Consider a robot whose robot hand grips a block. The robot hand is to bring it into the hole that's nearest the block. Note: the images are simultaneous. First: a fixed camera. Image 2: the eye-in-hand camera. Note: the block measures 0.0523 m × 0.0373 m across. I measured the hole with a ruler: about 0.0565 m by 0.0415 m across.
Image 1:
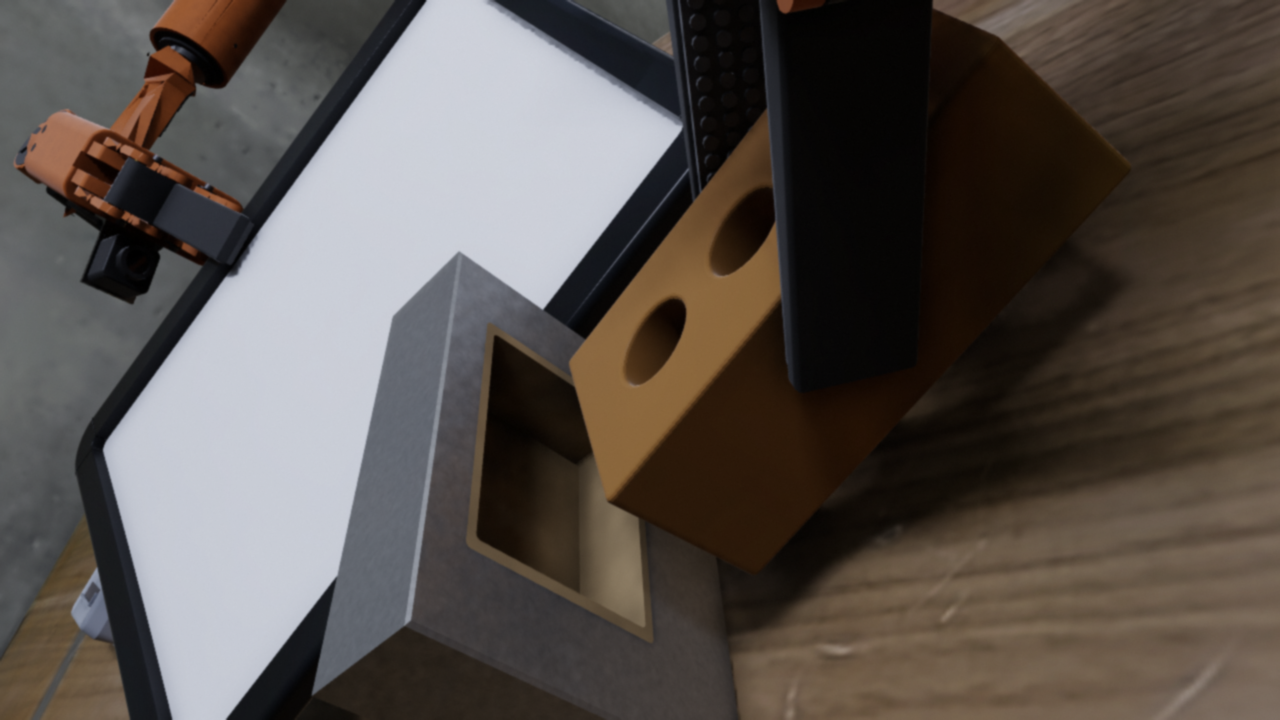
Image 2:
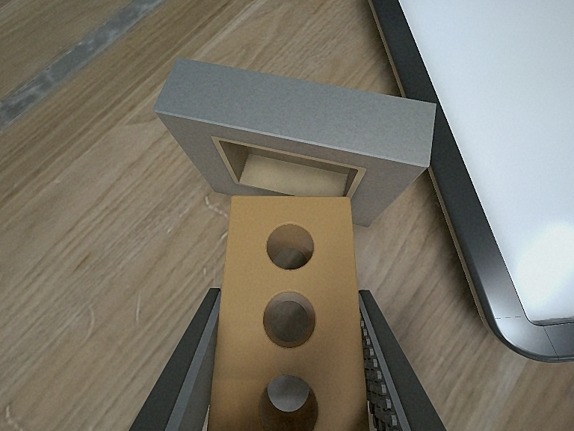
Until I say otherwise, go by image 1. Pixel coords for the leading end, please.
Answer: [654, 463]
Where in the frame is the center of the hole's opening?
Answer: [565, 473]
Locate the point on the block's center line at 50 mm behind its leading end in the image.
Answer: [809, 280]
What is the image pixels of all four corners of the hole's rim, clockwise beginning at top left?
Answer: [494, 333], [632, 425], [645, 629], [475, 538]
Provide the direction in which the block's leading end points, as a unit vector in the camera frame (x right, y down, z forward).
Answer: [-0.60, 0.75, 0.29]
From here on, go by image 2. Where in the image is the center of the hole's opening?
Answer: [287, 177]
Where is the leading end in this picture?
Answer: [290, 212]
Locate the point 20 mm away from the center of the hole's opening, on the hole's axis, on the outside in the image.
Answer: [276, 217]
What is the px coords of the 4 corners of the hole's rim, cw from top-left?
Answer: [218, 139], [358, 169], [341, 206], [239, 183]
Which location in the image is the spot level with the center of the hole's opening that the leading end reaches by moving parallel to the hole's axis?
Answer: [295, 191]
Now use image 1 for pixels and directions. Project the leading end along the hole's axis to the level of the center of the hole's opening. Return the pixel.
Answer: [617, 491]
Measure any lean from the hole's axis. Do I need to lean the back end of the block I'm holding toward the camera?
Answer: Yes.
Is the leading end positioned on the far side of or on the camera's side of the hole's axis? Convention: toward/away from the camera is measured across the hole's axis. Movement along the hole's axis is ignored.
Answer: Far side
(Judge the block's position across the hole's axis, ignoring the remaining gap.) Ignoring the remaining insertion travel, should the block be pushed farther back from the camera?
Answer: No.
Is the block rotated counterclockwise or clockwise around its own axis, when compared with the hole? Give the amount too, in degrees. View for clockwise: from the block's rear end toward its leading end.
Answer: Clockwise, 1°
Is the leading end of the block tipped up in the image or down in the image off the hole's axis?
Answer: Down
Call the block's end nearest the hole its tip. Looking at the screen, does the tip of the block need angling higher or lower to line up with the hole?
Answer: Higher
